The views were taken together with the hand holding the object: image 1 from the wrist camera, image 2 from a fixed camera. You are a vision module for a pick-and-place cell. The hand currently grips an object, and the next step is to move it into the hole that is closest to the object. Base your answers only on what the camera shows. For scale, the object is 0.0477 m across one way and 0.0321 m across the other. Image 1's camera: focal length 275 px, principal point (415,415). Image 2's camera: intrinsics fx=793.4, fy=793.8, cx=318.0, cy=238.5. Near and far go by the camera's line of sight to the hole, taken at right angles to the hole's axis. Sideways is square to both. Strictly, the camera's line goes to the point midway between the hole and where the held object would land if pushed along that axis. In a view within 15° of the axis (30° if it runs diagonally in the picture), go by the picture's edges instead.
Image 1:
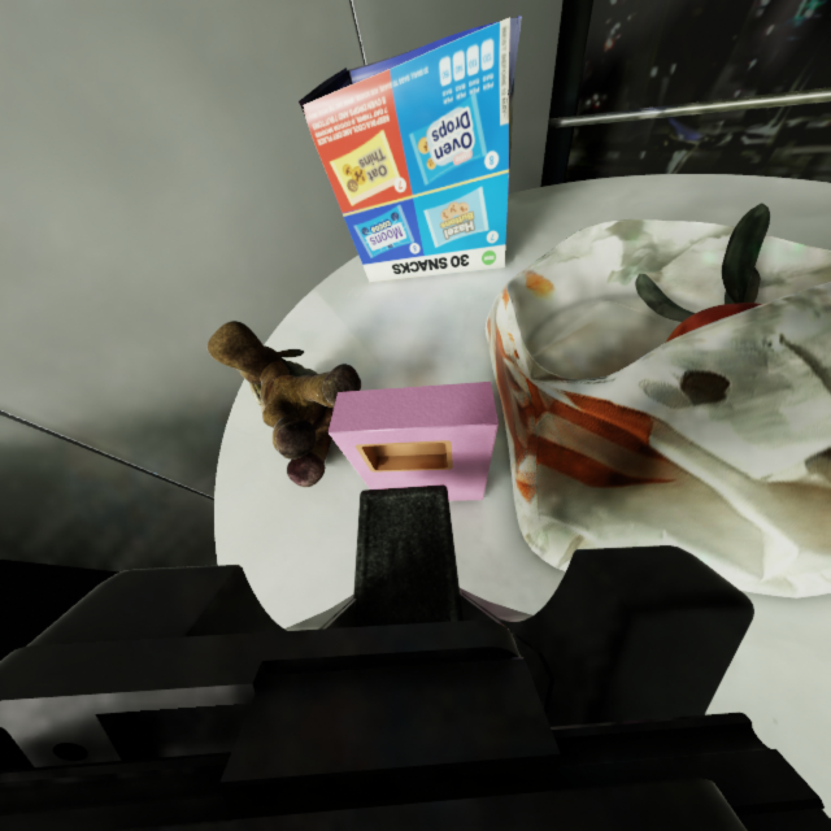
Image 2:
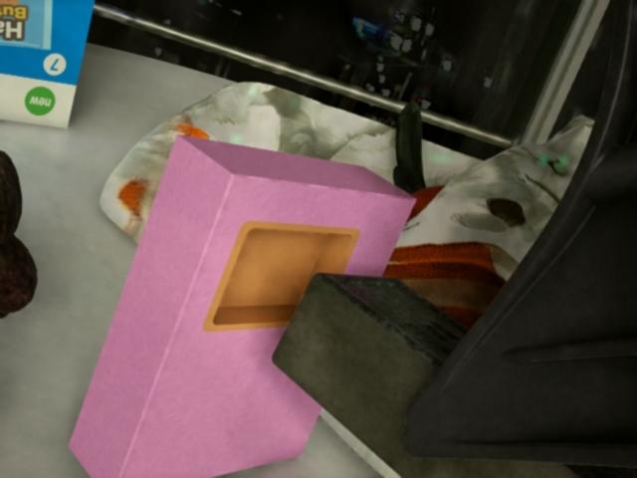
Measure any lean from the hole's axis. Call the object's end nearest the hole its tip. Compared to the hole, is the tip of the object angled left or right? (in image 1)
Left.
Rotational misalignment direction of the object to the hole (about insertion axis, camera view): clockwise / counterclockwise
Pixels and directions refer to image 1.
clockwise
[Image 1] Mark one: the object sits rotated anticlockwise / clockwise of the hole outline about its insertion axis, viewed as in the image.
clockwise
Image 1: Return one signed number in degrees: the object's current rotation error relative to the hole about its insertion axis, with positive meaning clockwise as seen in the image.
5
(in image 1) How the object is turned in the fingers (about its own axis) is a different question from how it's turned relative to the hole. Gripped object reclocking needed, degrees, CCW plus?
-4°
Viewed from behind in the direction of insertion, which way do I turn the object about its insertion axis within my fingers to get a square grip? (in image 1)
Clockwise
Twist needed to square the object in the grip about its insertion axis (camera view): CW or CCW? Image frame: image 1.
CW
